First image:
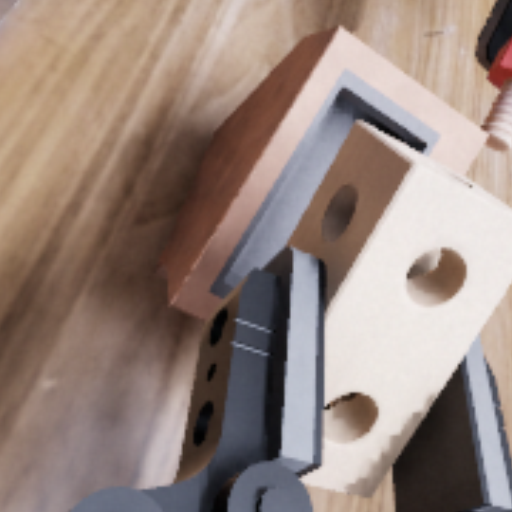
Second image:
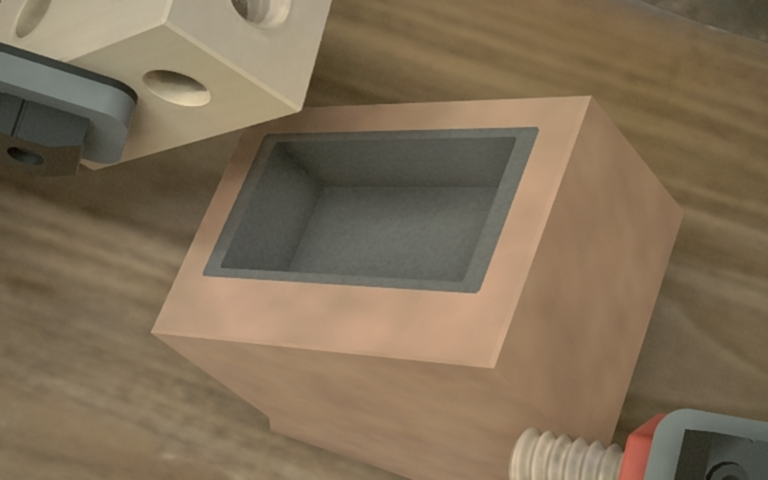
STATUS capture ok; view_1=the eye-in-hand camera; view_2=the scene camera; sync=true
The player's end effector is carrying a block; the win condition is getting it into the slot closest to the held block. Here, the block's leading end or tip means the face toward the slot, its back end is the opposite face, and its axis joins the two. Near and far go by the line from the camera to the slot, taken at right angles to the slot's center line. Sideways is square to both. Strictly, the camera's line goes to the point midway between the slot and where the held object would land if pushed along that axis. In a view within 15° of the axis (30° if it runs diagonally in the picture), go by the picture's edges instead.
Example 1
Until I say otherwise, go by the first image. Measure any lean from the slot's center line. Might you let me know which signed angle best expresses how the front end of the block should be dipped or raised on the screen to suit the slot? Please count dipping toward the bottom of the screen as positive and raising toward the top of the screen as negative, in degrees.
+10°
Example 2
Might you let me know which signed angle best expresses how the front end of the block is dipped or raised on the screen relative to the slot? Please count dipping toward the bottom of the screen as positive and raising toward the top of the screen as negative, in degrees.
-10°
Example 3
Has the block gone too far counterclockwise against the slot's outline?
Yes
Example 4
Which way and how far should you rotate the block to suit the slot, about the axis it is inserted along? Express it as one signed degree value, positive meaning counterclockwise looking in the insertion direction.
-5°
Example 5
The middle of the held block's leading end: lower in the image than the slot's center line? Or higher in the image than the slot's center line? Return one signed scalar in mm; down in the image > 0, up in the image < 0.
+5
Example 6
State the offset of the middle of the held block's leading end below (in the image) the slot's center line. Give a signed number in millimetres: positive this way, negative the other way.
+5
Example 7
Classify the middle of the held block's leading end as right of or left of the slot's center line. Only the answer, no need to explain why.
Left
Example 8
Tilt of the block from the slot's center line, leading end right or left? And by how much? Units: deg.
0 degrees
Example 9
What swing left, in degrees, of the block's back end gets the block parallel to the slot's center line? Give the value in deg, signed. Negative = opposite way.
0
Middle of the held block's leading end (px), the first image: (341, 272)
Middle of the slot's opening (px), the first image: (328, 210)
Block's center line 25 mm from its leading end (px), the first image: (381, 335)
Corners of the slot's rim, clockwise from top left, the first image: (342, 85), (428, 144), (315, 328), (222, 281)
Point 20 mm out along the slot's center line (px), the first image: (350, 226)
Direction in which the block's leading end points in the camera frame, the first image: [-0.29, -0.35, 0.89]
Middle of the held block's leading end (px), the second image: (212, 73)
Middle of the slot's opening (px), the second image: (361, 205)
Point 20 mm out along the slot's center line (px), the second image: (300, 149)
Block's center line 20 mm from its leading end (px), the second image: (125, 17)
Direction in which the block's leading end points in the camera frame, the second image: [0.69, 0.42, 0.60]
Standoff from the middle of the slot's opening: 39 mm
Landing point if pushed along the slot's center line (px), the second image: (335, 187)
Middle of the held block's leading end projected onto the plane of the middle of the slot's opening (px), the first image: (300, 230)
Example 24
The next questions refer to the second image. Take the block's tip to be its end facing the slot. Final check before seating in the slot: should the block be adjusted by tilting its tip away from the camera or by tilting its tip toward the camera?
It should be adjusted by tilting its tip 4° away from the camera.
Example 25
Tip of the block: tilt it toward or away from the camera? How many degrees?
Away, 4°
